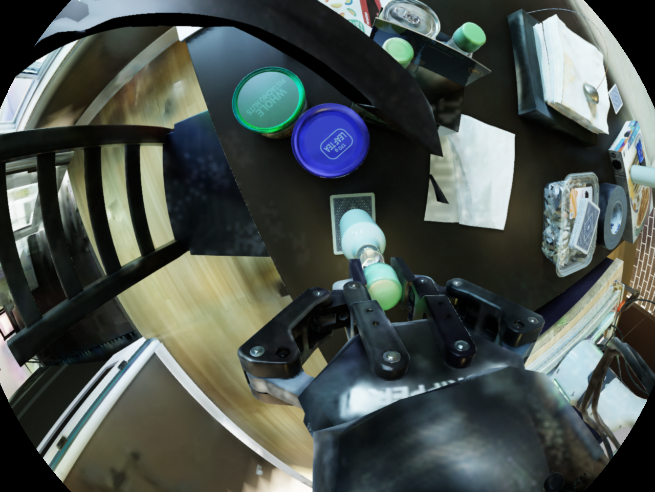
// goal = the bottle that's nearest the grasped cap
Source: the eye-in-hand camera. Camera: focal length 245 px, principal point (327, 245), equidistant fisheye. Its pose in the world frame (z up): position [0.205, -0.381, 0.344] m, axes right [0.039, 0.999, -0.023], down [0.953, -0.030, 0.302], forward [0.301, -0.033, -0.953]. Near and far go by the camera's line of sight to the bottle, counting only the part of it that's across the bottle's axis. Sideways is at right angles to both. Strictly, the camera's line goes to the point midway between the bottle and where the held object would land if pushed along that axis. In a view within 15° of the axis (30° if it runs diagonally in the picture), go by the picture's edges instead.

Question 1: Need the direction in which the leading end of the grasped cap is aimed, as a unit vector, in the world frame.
[-0.02, 0.00, -1.00]
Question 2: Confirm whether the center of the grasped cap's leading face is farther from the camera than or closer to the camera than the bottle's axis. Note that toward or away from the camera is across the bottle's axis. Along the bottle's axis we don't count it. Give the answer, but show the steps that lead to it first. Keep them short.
Leading end at (377, 279), bottle at (373, 268)
Gap along the axis ≈ 32.5 mm
Pushed straight on, it lands at (370, 262)
Its miss has a component of 7.1 px closer to the camera
Scale that way ≈ 1.14 px/mm
Offset = 7.1 / 1.14 = 6.2 mm
Answer: Closer
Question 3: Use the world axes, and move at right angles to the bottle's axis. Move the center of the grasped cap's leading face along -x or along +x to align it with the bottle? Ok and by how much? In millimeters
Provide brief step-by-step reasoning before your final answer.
Move right ≈ 0.1 mm, along [-0.36, 0.93, 0.00]
Move farther from the camera ≈ 6.2 mm, along [0.93, 0.36, 0.00]
x: 0.1 × -0.36 + 6.2 × 0.93 = 5.7 mm
Answer: 5.7 mm +x
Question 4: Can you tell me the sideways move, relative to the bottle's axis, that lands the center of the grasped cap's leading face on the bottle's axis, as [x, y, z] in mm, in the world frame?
[5.7, 2.4, 0.0]
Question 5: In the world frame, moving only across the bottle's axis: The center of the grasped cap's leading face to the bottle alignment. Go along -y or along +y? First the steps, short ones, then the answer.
Move right ≈ 0.1 mm, along [-0.36, 0.93, 0.00]
Move farther from the camera ≈ 6.2 mm, along [0.93, 0.36, 0.00]
y: 0.1 × 0.93 + 6.2 × 0.36 = 2.3 mm
Answer: +y
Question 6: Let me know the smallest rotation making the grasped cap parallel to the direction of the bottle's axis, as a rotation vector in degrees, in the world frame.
[0, -1, 0]
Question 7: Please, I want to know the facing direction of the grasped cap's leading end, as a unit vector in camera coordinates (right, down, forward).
[0.02, -0.32, 0.95]
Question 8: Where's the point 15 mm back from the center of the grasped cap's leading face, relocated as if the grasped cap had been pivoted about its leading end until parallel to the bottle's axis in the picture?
(381, 290)
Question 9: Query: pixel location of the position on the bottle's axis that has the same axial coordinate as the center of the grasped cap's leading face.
(380, 287)
